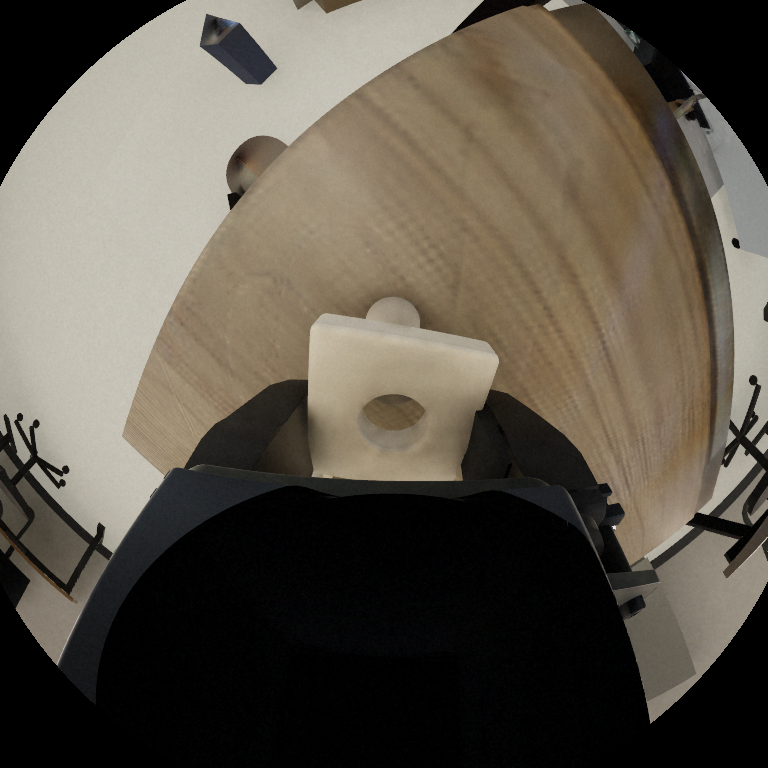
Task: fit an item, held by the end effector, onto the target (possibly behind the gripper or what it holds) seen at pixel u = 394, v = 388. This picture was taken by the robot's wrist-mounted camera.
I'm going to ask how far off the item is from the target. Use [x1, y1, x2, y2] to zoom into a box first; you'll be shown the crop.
[270, 250, 560, 540]
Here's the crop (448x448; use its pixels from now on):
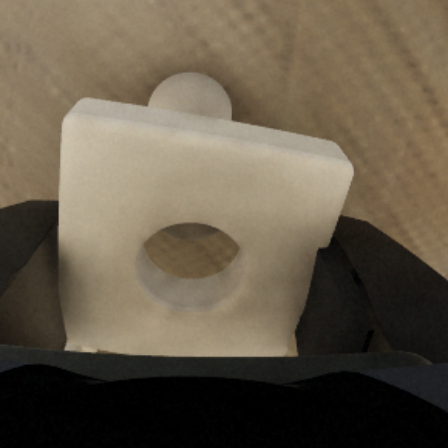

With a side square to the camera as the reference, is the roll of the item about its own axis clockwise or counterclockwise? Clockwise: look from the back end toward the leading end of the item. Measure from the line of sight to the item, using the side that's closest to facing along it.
Clockwise

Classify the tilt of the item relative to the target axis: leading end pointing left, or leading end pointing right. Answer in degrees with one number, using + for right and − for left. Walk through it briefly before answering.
Leading end at (189, 236)
10 mm back along its center line: (188, 269)
If it were straight, that would be at (190, 269)
The difference has a component of 1.7 px left
At about 6.22 px/mm, that's 1.7 / 6.22 = 0.3 mm
Its back end leans asin(0.3 / 10) = 2° that way, so its leading end points right
Answer: +2

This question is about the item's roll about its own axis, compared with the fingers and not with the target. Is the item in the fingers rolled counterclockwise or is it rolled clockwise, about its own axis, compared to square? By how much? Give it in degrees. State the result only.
9 degrees clockwise

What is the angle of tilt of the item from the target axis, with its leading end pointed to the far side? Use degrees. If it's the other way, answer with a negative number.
-1

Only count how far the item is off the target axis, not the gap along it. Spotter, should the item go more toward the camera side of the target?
Yes

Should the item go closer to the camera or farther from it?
Closer

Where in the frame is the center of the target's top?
(191, 213)

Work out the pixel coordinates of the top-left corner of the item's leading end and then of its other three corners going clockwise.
(78, 94), (341, 138), (271, 339), (69, 311)

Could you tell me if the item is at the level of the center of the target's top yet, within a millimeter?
Yes

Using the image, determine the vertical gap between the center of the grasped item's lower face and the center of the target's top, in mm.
0.8

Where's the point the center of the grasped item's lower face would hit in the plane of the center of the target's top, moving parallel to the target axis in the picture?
(189, 233)
